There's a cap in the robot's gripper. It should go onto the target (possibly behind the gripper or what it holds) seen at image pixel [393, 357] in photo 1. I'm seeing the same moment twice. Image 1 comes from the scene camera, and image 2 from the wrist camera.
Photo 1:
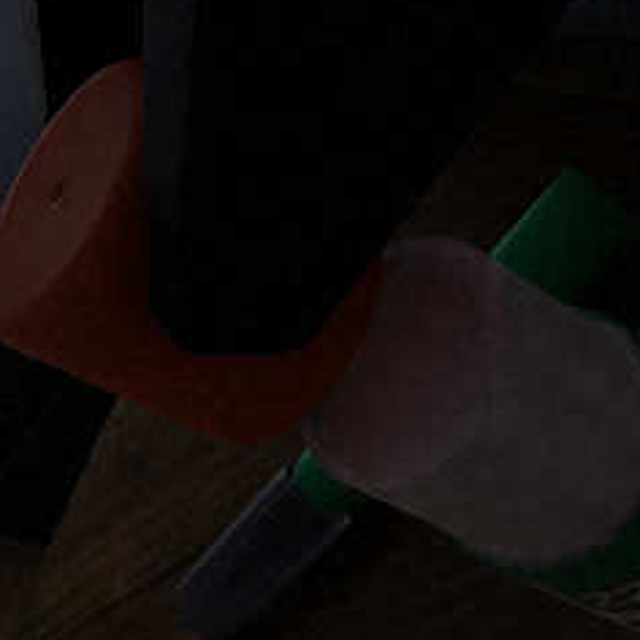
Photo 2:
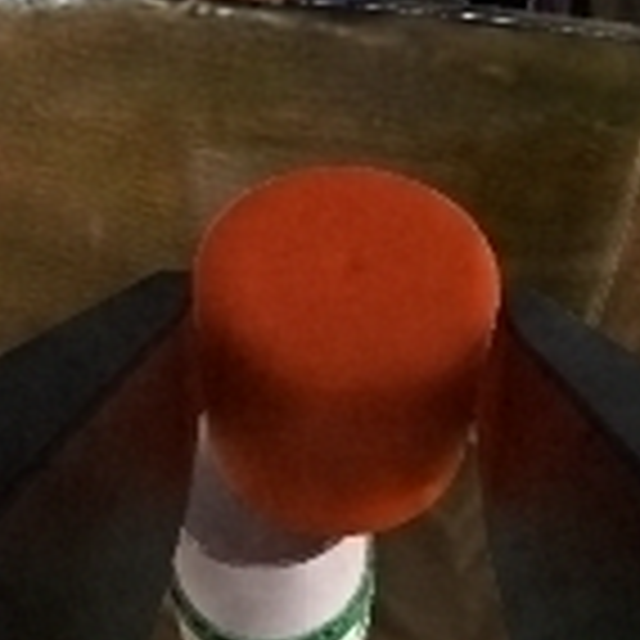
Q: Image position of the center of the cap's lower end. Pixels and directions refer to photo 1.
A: [274, 305]

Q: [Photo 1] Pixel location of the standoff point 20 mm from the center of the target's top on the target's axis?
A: [214, 259]

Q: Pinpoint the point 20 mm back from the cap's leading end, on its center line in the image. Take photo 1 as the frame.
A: [90, 208]

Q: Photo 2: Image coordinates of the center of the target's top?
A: [264, 471]

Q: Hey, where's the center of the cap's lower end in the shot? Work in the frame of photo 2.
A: [336, 422]

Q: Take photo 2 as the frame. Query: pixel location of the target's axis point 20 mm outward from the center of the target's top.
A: [257, 356]

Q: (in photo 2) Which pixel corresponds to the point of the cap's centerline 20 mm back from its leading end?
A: [345, 289]

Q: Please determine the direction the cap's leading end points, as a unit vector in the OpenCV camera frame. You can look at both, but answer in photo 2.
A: [-0.06, 0.60, 0.80]

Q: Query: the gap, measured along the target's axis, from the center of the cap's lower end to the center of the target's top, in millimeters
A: 8 mm

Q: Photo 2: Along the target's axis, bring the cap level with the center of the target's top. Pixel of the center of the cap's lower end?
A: [334, 463]

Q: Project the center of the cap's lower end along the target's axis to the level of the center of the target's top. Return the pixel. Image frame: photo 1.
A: [337, 339]

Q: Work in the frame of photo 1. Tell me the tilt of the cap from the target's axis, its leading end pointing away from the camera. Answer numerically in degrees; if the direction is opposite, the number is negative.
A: -0.5

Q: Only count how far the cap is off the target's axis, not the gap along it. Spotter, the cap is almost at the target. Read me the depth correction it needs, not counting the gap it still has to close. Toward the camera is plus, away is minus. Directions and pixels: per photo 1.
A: +7 mm

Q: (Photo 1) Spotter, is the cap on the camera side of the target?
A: No

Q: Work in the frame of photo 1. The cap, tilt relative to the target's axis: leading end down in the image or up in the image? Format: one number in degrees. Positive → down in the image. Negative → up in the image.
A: -0.4

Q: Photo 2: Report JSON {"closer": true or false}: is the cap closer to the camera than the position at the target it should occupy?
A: {"closer": false}
